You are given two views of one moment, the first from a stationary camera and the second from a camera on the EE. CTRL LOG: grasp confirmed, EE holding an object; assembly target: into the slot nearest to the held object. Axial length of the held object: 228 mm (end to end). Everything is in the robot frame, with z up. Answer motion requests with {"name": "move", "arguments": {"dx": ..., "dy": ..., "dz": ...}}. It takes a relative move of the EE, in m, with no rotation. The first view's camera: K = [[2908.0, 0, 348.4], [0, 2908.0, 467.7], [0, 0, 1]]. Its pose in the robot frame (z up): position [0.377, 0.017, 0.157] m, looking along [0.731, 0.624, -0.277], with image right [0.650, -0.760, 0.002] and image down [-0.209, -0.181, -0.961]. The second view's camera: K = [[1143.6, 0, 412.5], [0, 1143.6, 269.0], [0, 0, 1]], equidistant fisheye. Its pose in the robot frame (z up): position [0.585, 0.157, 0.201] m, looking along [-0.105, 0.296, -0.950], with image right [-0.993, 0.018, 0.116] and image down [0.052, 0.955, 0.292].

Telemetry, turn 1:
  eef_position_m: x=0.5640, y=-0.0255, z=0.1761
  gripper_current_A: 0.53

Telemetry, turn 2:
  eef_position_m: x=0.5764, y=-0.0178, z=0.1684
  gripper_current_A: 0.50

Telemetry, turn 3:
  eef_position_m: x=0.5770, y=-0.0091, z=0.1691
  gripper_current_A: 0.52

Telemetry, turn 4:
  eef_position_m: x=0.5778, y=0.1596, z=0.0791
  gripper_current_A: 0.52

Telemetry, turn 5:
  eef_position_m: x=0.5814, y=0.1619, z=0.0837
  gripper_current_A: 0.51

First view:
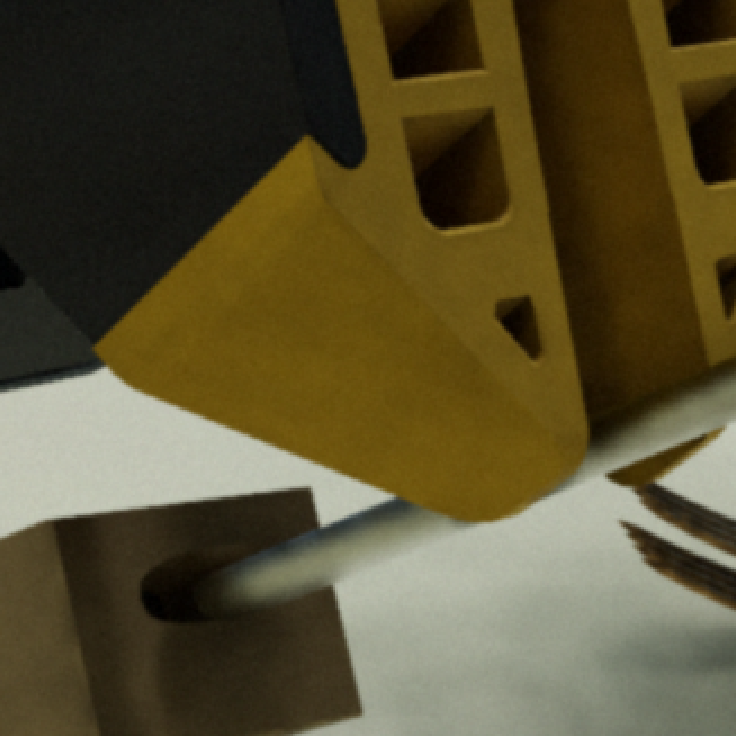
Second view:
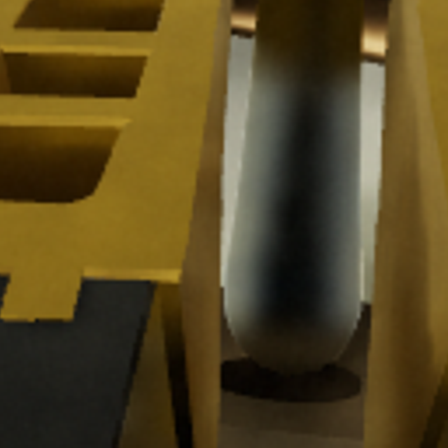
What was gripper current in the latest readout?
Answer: 0.51 A
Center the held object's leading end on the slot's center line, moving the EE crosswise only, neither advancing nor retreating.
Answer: {"name": "move", "arguments": {"dx": 0.0002, "dy": 0.0008, "dz": 0.0016}}
